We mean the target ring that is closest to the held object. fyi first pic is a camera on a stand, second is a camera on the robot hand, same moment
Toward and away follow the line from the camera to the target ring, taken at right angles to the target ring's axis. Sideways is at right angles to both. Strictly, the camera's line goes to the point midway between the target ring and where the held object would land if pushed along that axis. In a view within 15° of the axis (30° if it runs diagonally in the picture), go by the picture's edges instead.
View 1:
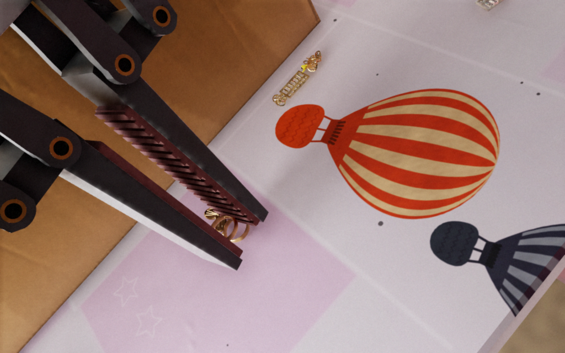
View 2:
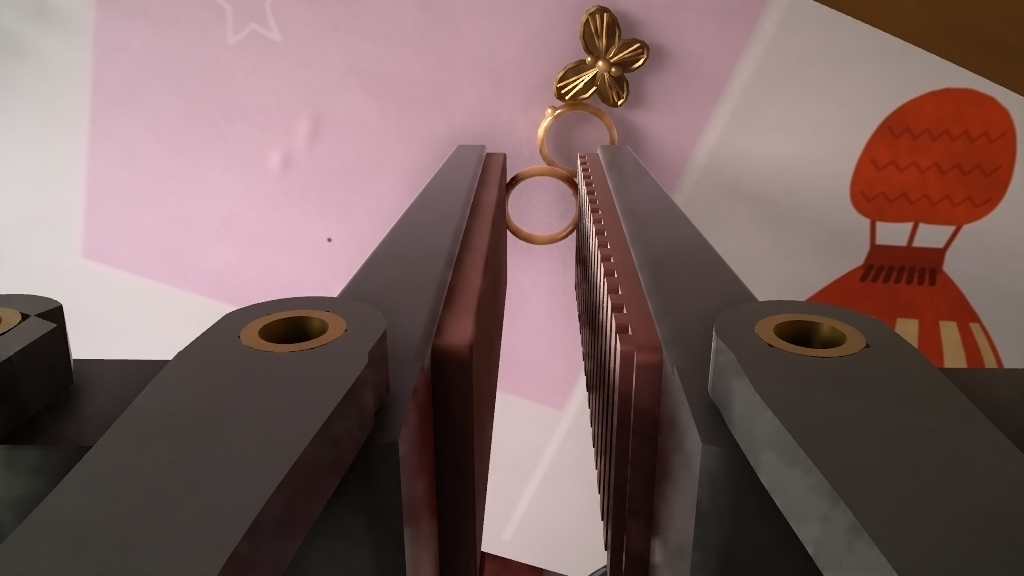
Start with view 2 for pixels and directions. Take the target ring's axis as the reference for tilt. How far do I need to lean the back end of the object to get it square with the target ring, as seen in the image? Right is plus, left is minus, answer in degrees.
-3.4°
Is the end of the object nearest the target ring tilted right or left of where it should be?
left
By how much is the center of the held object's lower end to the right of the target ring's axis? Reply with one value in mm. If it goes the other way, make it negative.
-4
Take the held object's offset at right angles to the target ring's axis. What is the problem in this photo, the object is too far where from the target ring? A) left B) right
A
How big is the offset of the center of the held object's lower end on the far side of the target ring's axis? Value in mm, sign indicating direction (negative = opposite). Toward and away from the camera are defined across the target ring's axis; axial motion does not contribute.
5
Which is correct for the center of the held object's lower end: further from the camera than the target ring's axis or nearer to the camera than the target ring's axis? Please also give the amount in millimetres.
further, 5 mm
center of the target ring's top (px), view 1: (234, 228)
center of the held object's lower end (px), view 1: (225, 229)
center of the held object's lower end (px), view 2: (544, 201)
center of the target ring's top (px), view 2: (574, 142)
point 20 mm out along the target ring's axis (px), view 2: (571, 199)
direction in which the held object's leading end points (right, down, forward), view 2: [0.02, -0.52, 0.85]
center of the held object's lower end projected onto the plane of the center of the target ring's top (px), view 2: (547, 171)
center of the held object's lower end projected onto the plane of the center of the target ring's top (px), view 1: (238, 240)
